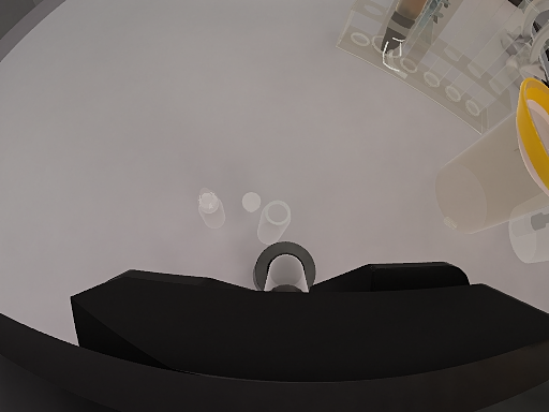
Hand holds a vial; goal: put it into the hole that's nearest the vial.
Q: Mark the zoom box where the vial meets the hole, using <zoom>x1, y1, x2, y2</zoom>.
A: <zoom>230, 210, 340, 320</zoom>
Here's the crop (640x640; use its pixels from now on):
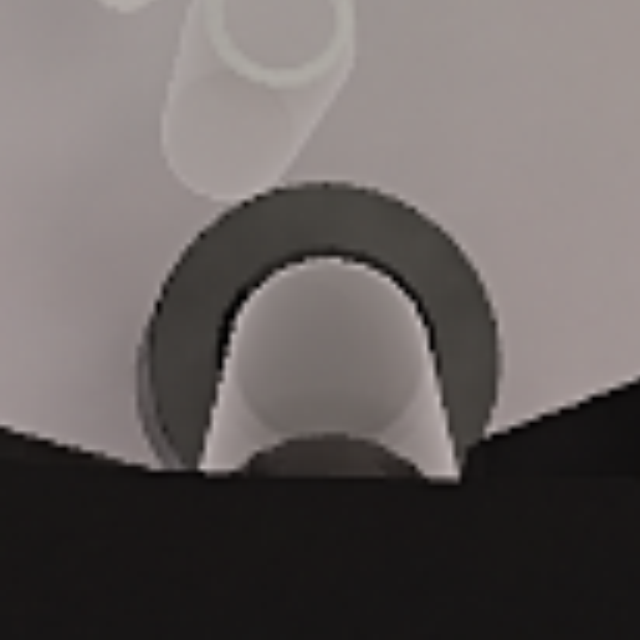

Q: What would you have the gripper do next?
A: Tilt the vial's rear end 8° right and 19° up in the image, pivoting on its leading end. Then push it straight in.
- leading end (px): [328, 352]
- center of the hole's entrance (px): [328, 359]
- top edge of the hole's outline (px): [327, 246]
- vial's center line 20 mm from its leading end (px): [328, 407]
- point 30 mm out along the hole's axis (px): [376, 337]
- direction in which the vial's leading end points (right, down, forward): [0.04, -0.03, 1.00]
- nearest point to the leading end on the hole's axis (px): [332, 356]
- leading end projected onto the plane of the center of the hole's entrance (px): [323, 355]
